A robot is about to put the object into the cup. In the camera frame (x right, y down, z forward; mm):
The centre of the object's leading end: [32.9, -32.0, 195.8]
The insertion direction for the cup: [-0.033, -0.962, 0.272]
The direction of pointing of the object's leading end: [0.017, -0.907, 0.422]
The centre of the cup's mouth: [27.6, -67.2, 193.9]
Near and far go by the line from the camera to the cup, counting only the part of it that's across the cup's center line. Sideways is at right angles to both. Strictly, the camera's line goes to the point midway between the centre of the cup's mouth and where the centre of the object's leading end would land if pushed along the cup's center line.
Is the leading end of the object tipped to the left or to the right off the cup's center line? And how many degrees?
Right, 1°
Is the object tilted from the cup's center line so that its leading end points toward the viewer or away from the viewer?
Away
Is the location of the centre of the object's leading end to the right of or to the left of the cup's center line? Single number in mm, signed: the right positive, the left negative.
2.0
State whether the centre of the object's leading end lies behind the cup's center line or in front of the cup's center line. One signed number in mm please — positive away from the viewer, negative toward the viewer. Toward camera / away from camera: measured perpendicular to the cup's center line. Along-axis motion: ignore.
12.0
